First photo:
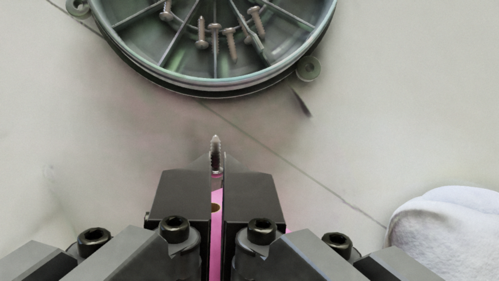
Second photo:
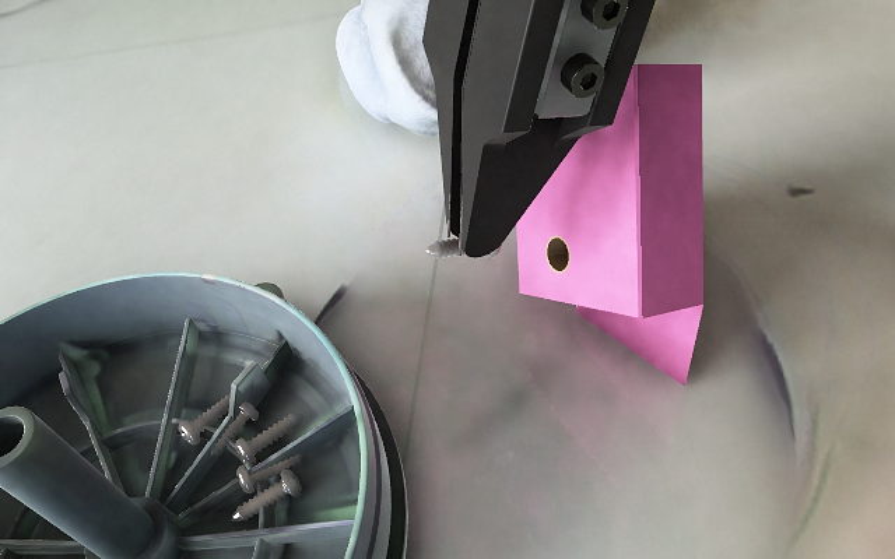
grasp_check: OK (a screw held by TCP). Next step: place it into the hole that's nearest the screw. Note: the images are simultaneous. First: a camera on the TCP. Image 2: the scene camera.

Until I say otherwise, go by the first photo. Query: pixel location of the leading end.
[215, 175]
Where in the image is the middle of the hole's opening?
[211, 207]
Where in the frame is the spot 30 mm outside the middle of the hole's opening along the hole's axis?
[209, 133]
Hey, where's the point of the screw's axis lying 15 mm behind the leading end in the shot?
[215, 135]
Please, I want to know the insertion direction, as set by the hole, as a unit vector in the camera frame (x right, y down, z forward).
[-0.02, 0.92, 0.38]
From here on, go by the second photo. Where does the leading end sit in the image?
[495, 241]
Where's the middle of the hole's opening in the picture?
[557, 254]
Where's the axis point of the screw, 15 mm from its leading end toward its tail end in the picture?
[427, 251]
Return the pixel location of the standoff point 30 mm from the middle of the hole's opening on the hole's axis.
[430, 275]
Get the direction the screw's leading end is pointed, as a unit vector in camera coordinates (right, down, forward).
[0.85, -0.14, 0.50]
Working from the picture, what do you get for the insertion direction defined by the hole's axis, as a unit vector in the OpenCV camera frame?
[0.85, -0.14, 0.51]
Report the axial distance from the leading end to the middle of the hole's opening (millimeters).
15.7 mm
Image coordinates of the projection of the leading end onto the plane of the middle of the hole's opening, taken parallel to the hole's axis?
[558, 232]
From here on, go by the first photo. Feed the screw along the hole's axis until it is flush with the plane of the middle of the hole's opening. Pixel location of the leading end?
[216, 213]
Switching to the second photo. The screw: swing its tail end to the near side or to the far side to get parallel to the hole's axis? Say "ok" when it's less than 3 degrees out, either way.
ok
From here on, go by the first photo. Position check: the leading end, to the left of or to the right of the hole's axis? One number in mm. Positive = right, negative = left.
2.0
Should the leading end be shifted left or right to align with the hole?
left
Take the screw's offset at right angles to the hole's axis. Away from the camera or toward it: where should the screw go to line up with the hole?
Away from it
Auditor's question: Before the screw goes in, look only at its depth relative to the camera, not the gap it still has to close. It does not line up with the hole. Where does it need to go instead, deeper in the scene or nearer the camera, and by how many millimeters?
Deeper in the scene, 4.1 mm
